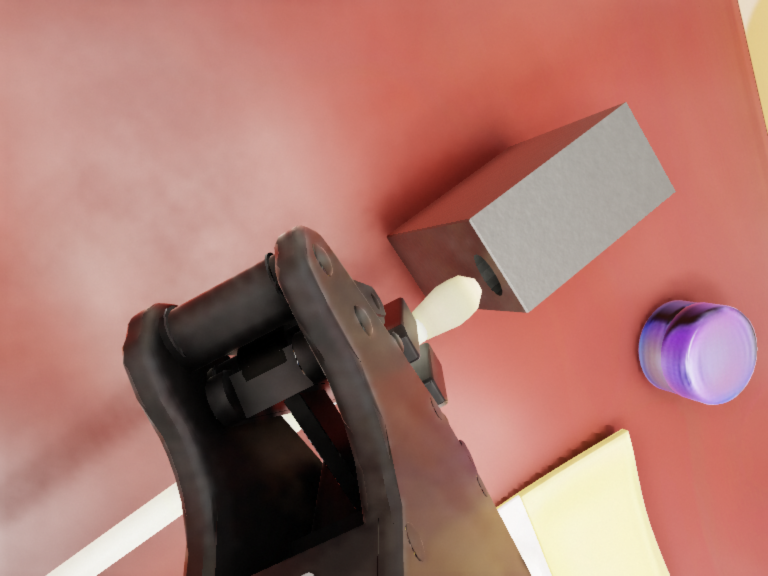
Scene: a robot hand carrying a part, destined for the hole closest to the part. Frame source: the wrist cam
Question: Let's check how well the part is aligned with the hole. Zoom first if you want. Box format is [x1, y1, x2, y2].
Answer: [420, 250, 520, 350]
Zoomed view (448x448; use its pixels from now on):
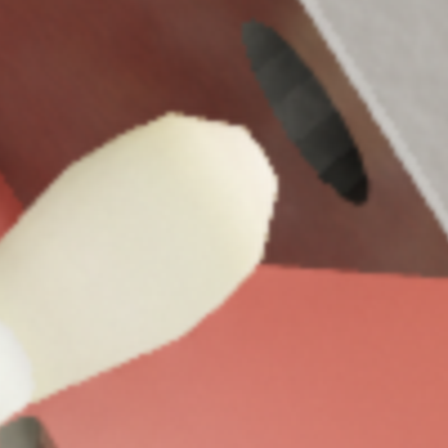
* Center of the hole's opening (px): x=306, y=113
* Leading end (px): x=256, y=158
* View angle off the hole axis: 67.3°
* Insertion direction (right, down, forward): [0.77, -0.58, 0.26]
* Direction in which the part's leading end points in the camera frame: [0.81, -0.56, 0.20]
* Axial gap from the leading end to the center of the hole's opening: 3.8 mm
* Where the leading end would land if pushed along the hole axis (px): x=308, y=117
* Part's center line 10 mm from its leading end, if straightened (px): x=116, y=268
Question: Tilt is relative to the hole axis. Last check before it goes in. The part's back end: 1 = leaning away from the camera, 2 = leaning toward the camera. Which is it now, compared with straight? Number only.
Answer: 1
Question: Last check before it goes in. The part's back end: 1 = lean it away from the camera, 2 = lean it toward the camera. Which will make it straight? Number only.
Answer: 2
